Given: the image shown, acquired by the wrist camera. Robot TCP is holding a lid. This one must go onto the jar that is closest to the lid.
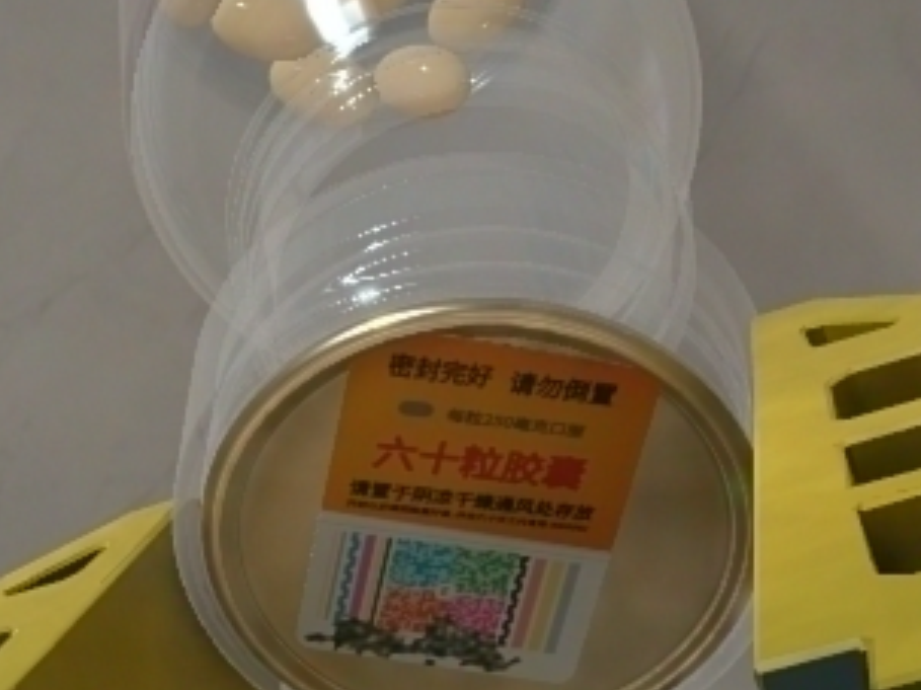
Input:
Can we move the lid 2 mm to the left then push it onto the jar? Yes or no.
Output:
No. That move goes the wrong way. Tilt the lid's rear end 9.1° to the right and 2.1° toward the viewer, pivoting on its leading end. Move the lid 2 mm to the right. Then push it straight on.

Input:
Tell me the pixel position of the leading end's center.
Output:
(482, 404)

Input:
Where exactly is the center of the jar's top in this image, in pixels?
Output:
(476, 294)

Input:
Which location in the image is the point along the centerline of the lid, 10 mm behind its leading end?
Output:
(484, 495)

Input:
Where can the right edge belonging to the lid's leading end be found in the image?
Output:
(766, 341)

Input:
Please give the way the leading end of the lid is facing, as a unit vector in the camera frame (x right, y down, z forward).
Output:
[-0.02, -0.57, 0.82]

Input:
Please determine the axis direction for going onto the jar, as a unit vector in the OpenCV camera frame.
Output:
[-0.16, -0.50, 0.85]

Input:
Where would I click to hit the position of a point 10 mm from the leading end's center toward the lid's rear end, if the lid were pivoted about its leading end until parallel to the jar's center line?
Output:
(506, 484)

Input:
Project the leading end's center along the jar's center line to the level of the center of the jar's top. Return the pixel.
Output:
(449, 298)

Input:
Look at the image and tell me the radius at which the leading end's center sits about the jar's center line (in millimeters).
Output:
2
